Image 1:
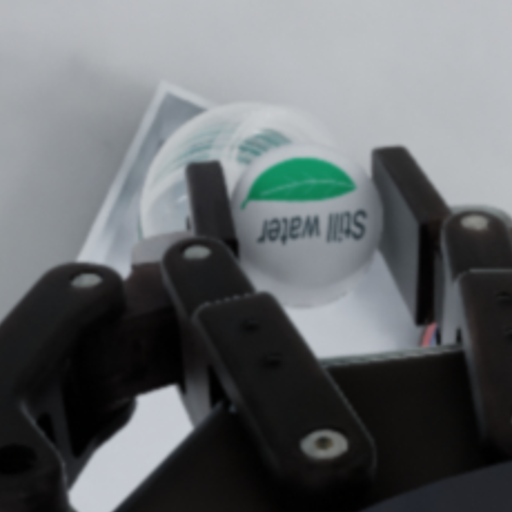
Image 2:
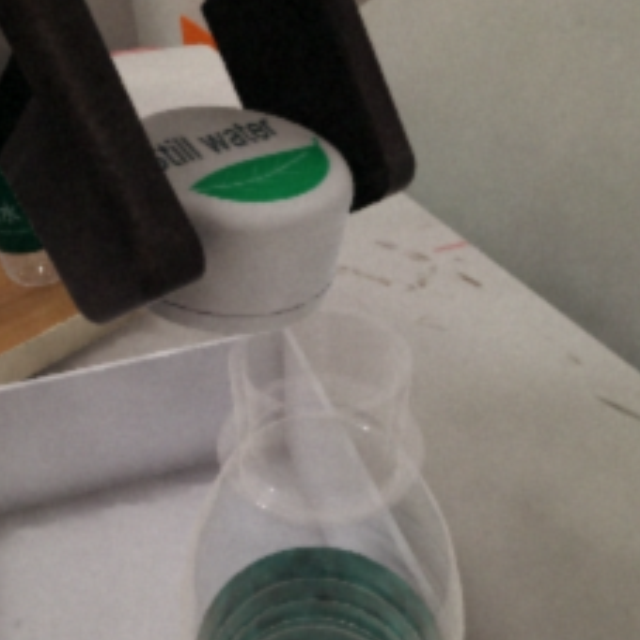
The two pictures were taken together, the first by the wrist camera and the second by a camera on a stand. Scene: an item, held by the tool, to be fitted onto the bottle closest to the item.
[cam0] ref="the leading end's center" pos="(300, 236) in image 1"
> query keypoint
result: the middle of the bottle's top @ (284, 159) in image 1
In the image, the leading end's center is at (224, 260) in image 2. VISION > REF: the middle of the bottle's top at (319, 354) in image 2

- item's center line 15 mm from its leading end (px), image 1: (306, 212)
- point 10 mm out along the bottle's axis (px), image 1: (291, 150)
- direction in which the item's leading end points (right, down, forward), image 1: [0.08, 0.37, 0.93]
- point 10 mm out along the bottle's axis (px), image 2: (319, 292)
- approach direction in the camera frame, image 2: [0.06, 0.75, 0.66]
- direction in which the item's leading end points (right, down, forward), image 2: [-0.13, 0.67, 0.73]
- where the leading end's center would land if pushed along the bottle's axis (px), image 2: (229, 307)
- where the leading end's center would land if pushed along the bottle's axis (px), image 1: (293, 240)
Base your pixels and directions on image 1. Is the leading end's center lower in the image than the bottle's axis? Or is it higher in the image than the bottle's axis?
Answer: lower
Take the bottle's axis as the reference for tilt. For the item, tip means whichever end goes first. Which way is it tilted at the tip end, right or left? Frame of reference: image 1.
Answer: right
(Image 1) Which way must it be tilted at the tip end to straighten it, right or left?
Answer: left
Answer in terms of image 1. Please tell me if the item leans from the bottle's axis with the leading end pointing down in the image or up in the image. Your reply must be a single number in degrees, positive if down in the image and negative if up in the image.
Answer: 12
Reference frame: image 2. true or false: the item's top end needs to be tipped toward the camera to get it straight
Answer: false
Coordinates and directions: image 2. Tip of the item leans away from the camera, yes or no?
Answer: Yes
